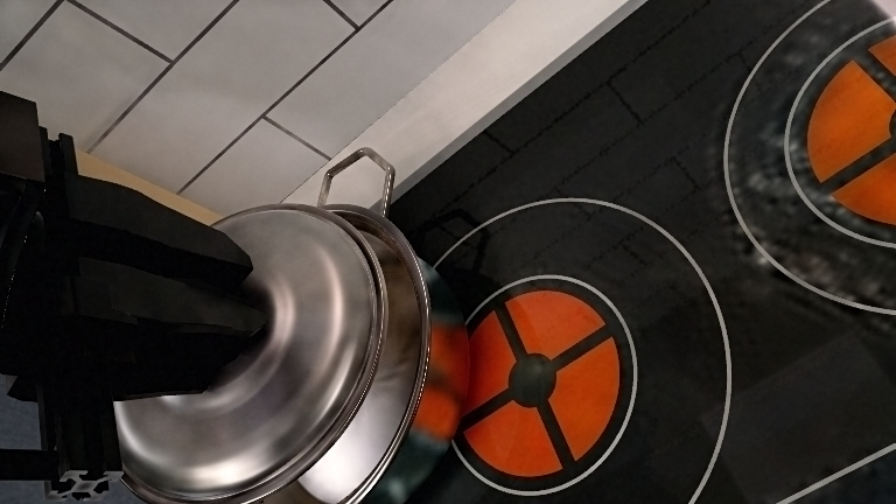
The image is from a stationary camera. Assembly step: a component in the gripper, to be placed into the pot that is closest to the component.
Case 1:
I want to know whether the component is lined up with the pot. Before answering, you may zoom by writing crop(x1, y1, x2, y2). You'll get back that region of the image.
crop(0, 14, 490, 504)
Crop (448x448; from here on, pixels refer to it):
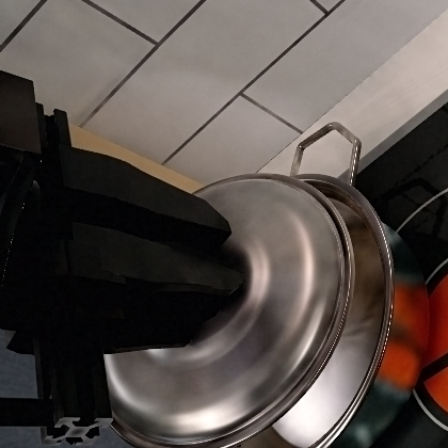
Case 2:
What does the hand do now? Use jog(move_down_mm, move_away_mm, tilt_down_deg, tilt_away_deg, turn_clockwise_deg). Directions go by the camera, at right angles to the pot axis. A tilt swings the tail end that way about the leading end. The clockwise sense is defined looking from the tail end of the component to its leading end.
jog(-0.2, -1.1, 11, 11, 0)
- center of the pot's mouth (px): (266, 317)
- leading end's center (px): (217, 302)
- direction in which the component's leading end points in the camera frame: [0.35, 0.49, 0.80]
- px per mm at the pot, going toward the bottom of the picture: 3.2
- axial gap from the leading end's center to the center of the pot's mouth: 19.2 mm
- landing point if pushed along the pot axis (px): (264, 317)
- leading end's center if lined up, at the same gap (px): (219, 302)
